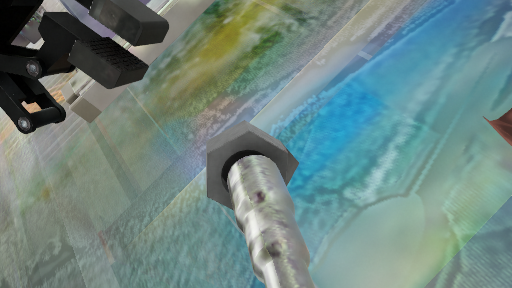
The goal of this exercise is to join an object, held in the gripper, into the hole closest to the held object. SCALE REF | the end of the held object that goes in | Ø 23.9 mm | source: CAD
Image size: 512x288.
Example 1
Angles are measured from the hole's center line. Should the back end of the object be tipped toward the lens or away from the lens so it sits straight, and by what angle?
Toward the lens, 10.1°
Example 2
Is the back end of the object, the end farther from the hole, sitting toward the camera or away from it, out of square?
Away from it
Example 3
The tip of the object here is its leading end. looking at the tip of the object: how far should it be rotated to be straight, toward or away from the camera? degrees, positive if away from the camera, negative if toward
+10.1°
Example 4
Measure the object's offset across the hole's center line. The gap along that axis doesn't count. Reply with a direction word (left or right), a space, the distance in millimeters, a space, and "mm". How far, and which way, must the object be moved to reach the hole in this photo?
left 2.1 mm
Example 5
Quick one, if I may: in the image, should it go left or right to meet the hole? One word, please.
left
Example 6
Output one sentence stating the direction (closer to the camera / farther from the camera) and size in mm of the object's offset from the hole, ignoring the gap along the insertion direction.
The object is 2.0 mm closer to the camera.
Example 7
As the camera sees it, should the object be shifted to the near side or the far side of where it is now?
the far side
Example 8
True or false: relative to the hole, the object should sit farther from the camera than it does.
True
